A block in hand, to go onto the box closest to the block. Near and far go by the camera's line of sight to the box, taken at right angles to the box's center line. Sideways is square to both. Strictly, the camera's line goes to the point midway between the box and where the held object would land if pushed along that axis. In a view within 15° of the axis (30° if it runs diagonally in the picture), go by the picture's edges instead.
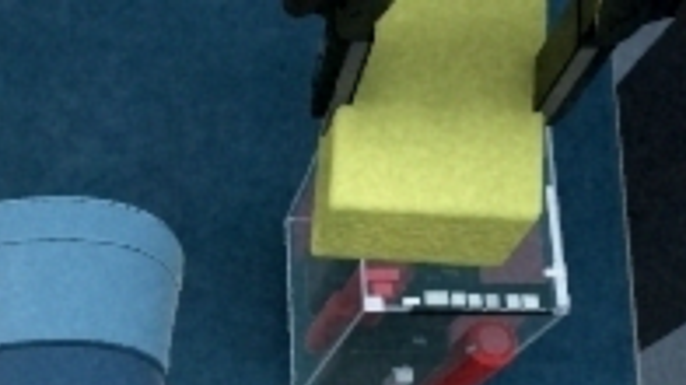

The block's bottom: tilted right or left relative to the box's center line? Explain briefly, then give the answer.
Bottom at [409, 152]
20 mm back along its center line: [433, 104]
If it were straight, that would be at [439, 105]
The difference has a component of 5.6 px left
At about 2.78 px/mm, that's 5.6 / 2.78 = 2.0 mm
Its top leans asin(2.0 / 20) = 6° that way, so its bottom points right
So: Right

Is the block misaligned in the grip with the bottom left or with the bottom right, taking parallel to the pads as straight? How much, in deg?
0°

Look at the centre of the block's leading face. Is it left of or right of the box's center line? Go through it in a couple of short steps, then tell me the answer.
Bottom at [409, 152], box at [458, 192]
Gap along the axis ≈ 4.4 mm
Pushed straight on, it lands at [403, 161]
Its miss has a component of 62.5 px left
Scale that way ≈ 2.54 px/mm
Offset = 62.5 / 2.54 = 24.6 mm
So: Left

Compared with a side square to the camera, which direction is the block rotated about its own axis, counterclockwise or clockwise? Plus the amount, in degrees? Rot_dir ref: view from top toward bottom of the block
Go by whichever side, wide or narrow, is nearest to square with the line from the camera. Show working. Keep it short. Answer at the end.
Across its bottom, its midline runs from [318, 148] to [503, 156]
Square to the camera, that would run from [325, 123] to [497, 182]
So it's rolled about 19° counterclockwise
So: Counterclockwise, 19°

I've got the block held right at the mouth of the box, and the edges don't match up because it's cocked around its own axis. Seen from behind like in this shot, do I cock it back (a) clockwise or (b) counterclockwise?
b

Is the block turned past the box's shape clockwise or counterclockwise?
clockwise
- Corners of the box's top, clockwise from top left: [350, 72], [547, 77], [571, 317], [363, 314]
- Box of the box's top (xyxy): [350, 72, 571, 317]
